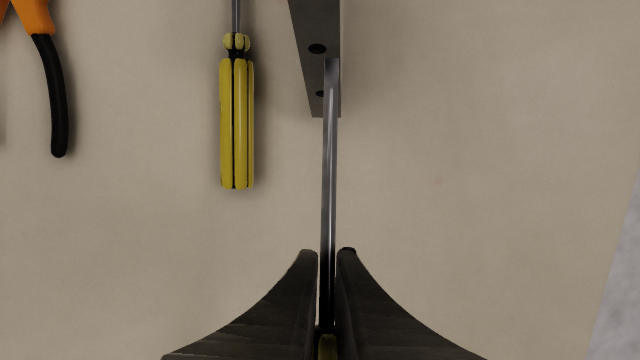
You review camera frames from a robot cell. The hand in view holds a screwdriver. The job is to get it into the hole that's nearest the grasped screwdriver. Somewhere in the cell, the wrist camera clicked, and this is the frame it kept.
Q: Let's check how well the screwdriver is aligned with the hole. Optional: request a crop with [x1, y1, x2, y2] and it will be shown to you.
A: [260, 40, 390, 170]
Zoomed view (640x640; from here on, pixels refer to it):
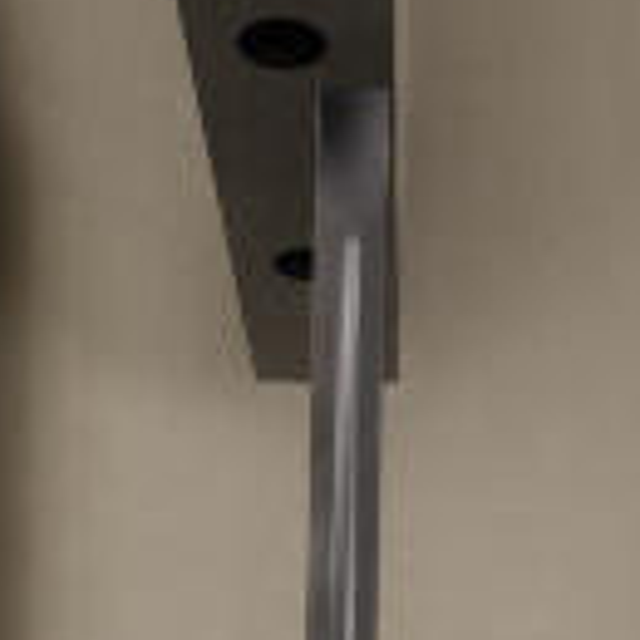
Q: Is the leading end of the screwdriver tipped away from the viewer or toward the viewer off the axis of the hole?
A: Toward
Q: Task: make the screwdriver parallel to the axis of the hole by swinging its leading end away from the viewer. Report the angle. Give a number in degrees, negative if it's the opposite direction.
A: +7
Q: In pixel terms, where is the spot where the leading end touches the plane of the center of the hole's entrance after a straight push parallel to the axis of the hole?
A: [354, 30]
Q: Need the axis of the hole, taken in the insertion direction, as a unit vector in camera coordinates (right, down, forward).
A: [0.04, -0.98, 0.22]
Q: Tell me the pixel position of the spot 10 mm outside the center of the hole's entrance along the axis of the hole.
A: [277, 170]
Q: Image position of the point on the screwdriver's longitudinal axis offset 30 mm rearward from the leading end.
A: [344, 509]
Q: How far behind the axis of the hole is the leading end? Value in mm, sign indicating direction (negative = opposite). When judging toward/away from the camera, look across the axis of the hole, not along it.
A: -2.1
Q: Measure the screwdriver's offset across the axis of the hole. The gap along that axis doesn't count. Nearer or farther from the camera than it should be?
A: nearer
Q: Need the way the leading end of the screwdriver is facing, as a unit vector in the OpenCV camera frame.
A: [0.02, -0.99, 0.10]
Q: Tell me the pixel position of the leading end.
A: [352, 92]
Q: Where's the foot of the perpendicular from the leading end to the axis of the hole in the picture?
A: [280, 105]
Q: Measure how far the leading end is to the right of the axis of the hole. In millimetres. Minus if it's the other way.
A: +5.1
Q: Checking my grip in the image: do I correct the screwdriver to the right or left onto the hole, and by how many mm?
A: Left, 5.1 mm
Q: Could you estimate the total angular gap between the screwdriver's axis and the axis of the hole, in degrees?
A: 7 degrees
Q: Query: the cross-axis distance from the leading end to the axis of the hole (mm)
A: 5.6 mm
